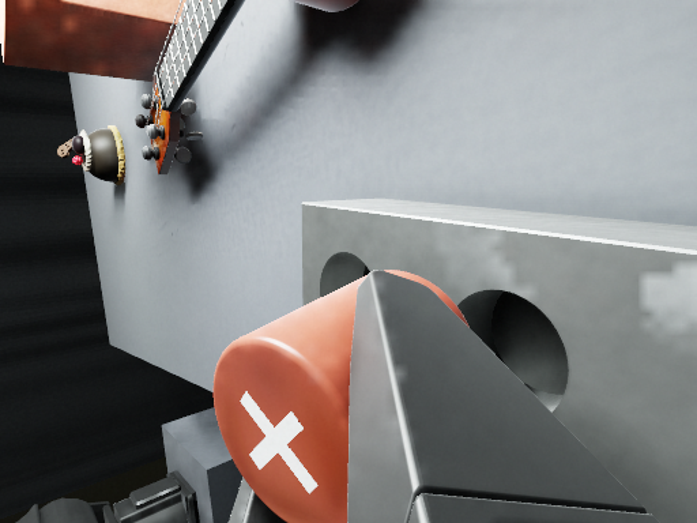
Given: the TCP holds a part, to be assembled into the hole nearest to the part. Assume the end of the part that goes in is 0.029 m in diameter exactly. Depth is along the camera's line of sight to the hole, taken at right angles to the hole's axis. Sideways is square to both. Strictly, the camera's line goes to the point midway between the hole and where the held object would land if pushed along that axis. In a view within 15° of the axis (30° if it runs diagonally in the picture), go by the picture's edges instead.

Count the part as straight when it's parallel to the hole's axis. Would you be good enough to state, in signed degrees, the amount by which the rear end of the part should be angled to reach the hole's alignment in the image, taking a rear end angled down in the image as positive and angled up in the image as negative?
-12°
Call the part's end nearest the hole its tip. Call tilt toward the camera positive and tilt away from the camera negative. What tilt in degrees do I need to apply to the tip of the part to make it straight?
+8°
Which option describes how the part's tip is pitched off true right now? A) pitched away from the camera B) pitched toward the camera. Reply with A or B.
A
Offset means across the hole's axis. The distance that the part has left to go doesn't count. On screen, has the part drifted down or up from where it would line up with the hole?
Up
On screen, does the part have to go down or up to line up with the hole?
Down
